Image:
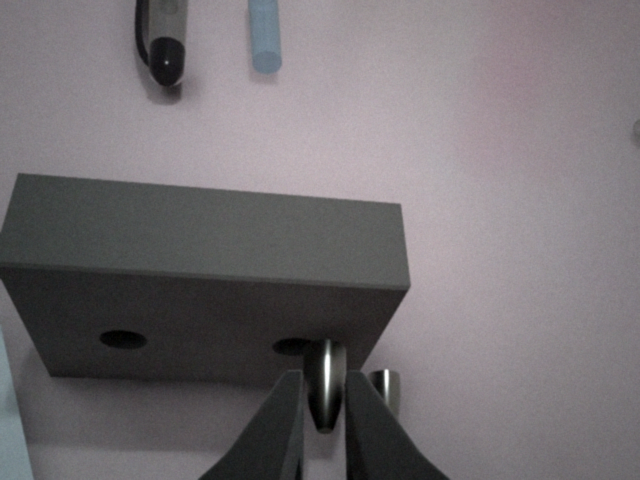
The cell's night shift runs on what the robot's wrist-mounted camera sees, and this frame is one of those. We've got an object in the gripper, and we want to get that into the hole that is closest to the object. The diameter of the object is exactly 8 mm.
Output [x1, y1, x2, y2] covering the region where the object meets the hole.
[230, 300, 410, 480]
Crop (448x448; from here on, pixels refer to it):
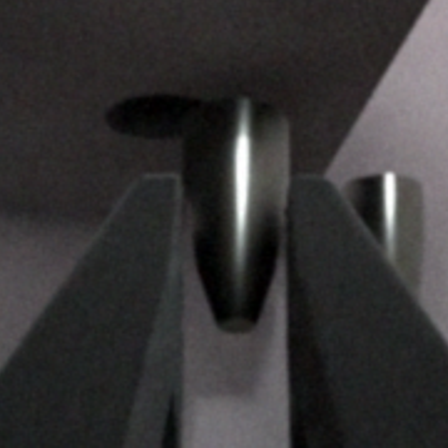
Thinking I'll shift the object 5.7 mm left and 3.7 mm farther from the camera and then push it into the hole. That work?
No. Tilt the object's rear end 4.9 degrees farther from the camera, pivoting on its leading end. Then make that move, and slide it straight in.
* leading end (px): (234, 120)
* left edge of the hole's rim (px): (104, 119)
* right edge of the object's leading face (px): (287, 120)
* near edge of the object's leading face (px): (235, 94)
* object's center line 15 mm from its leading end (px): (237, 312)
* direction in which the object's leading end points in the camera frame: [-0.01, -0.79, 0.61]
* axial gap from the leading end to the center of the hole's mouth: 2.0 mm
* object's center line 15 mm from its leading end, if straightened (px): (241, 318)
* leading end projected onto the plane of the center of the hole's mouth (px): (234, 96)
